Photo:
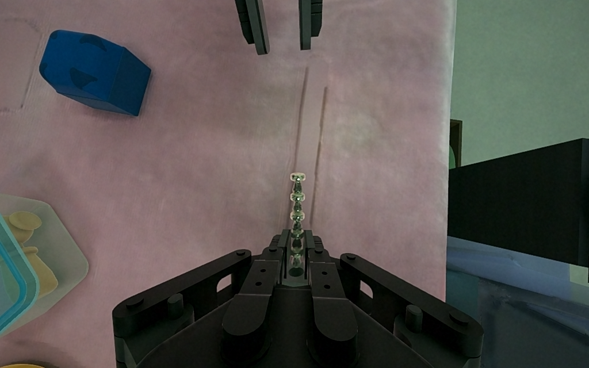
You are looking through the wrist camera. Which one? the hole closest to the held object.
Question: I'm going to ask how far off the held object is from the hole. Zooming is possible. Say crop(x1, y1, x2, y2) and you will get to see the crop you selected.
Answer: crop(250, 200, 350, 300)
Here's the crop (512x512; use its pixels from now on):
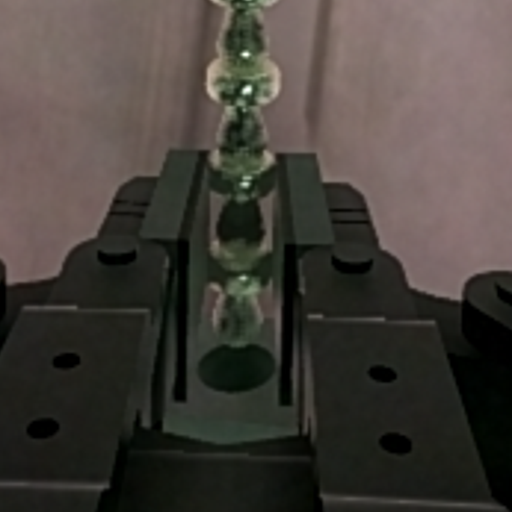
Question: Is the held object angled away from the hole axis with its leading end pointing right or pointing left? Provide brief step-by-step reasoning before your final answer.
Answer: Leading end at (236, 335)
50 mm back along its center line: (241, 57)
If it were straight, that would be at (214, 52)
The difference has a component of 26.6 px right
At about 6.3 px/mm, that's 26.6 / 6.3 = 4.2 mm
Its back end leans asin(4.2 / 50) = 5° that way, so its leading end points left
Answer: Left
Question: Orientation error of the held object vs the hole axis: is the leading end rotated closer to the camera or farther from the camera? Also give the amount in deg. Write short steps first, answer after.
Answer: Leading end at (236, 335)
50 mm back along its center line: (241, 57)
If it were straight, that would be at (214, 52)
The difference has a component of 6.3 px closer to the camera
At about 1.88 px/mm, that's 6.3 / 1.88 = 3.4 mm
Its back end leans asin(3.4 / 50) = 4° that way, so its leading end points farther from the camera
Answer: 4 degrees farther
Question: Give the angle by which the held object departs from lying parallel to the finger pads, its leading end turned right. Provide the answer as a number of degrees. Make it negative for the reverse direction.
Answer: 0
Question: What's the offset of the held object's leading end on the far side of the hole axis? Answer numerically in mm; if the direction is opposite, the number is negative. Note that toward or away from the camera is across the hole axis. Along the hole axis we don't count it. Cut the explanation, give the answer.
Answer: +5.0
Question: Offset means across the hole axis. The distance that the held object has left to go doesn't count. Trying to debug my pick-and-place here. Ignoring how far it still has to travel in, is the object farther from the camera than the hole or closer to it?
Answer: Farther
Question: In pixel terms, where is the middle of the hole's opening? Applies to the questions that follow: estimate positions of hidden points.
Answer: (236, 366)
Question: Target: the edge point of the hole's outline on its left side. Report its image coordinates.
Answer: (196, 370)
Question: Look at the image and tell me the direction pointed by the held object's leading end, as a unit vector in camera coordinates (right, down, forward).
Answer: [-0.01, 0.98, 0.21]
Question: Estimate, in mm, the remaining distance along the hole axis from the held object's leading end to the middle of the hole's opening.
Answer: 2.2 mm
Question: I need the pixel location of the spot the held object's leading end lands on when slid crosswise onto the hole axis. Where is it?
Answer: (235, 354)
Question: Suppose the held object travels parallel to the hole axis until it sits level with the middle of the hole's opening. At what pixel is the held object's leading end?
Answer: (237, 347)
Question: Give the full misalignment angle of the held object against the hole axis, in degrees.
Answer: 6
